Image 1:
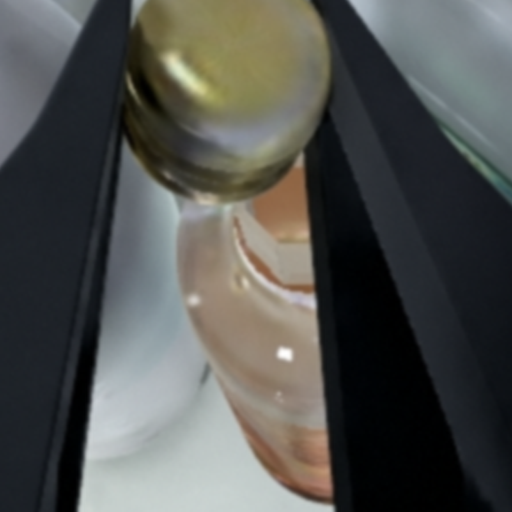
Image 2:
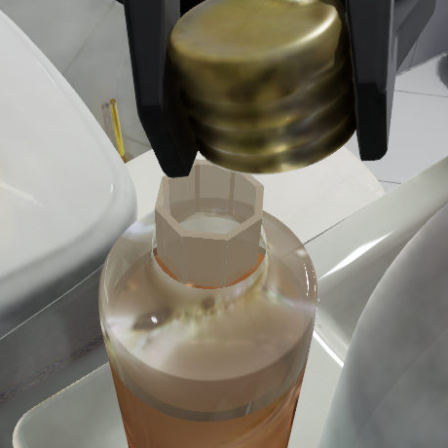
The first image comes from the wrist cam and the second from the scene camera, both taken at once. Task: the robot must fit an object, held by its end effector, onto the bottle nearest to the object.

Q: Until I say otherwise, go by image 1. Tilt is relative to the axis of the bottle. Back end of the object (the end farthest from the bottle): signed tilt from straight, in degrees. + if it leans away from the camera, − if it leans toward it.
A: -7°

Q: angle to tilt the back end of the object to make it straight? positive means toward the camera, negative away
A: -7°

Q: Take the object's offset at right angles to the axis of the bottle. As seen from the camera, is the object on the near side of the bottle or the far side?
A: far

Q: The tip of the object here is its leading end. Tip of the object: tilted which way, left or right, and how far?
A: 14° to the left

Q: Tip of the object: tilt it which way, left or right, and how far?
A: 14° to the right

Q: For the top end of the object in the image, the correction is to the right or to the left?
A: left

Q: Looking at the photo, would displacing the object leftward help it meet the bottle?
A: No
